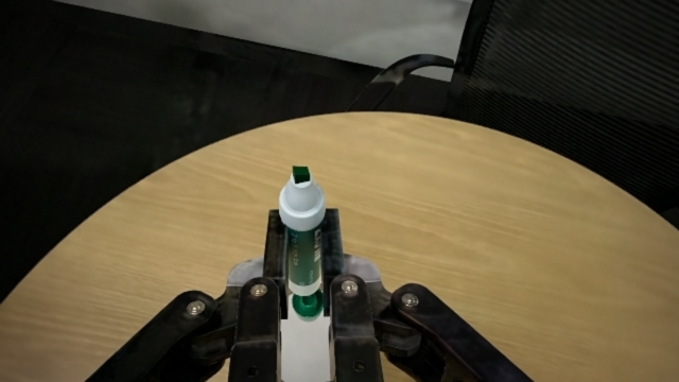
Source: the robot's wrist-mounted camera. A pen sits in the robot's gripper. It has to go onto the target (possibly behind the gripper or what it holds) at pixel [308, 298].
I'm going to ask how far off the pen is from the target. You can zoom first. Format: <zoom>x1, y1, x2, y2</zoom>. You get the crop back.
<zoom>250, 240, 360, 350</zoom>
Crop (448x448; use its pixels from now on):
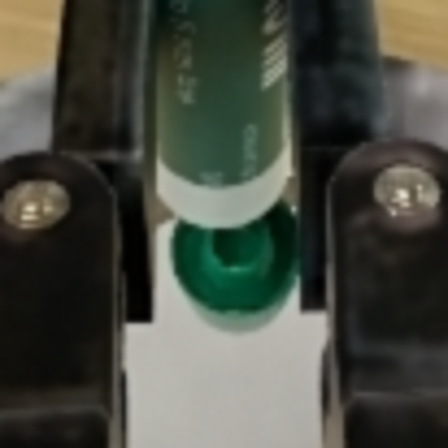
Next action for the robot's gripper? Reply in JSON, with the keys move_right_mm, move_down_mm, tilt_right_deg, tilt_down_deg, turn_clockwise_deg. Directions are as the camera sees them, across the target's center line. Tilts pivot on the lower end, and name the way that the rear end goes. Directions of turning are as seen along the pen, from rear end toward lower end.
{"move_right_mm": 2.4, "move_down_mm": 6.8, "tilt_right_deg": 0, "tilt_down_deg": 3, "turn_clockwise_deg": 0}
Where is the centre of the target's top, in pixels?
(237, 239)
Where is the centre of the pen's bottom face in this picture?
(220, 162)
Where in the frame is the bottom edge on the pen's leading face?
(218, 230)
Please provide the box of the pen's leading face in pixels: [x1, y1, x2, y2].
[151, 97, 289, 230]
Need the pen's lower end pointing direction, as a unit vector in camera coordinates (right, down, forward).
[-0.06, 0.49, 0.87]
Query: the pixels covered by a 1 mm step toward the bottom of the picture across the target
7.2
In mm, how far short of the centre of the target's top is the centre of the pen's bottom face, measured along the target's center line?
Unclear when looking along the axis: roughly 0 to 26 mm. A side view would settle it.
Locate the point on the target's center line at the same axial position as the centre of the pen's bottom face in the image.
(237, 213)
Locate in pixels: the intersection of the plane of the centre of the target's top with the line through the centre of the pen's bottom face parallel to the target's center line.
(221, 190)
